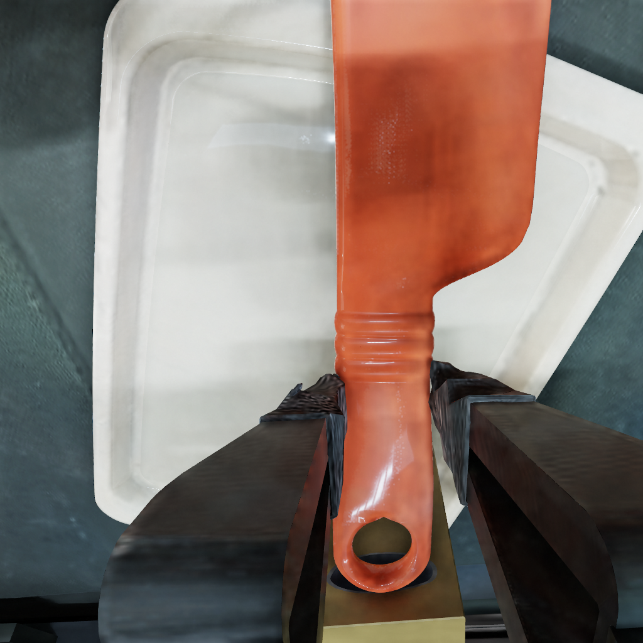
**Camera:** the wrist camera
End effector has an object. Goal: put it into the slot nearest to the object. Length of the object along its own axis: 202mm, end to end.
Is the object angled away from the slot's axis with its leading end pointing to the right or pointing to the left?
Left
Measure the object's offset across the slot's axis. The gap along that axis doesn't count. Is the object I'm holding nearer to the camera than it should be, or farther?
It's nearer than it should be.
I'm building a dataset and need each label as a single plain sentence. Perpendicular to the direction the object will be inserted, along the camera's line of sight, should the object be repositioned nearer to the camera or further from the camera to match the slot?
It should be repositioned further from the camera.
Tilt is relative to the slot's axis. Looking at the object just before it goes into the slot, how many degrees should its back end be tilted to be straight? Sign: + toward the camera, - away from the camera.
+16°
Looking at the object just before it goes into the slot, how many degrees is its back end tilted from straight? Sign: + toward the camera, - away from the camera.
-16°
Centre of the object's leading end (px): x=379, y=585
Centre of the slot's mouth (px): x=380, y=572
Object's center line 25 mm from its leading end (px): x=383, y=509
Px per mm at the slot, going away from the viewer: 3.4
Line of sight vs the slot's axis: 29°
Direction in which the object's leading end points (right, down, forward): [-0.01, 0.92, 0.38]
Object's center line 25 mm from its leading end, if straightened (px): x=371, y=533
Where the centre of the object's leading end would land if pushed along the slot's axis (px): x=380, y=591
